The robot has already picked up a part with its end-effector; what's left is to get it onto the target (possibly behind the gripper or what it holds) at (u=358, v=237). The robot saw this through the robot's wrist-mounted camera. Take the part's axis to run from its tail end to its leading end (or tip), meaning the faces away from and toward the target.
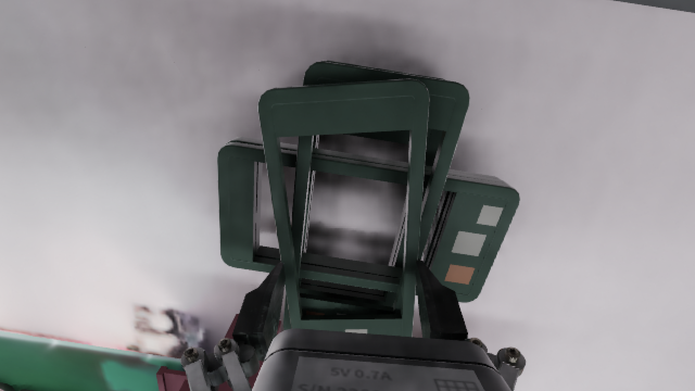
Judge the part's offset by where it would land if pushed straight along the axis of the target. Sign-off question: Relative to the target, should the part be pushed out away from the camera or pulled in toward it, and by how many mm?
In toward the camera, 5.0 mm
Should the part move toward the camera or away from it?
toward
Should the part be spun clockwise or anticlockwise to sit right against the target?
clockwise
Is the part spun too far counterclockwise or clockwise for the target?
Counterclockwise
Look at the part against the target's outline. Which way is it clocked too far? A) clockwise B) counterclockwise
B
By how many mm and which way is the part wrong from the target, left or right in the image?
5.4 mm left
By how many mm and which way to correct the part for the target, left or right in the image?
5.4 mm right
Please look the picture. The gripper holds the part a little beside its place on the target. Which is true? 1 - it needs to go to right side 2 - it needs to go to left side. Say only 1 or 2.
1
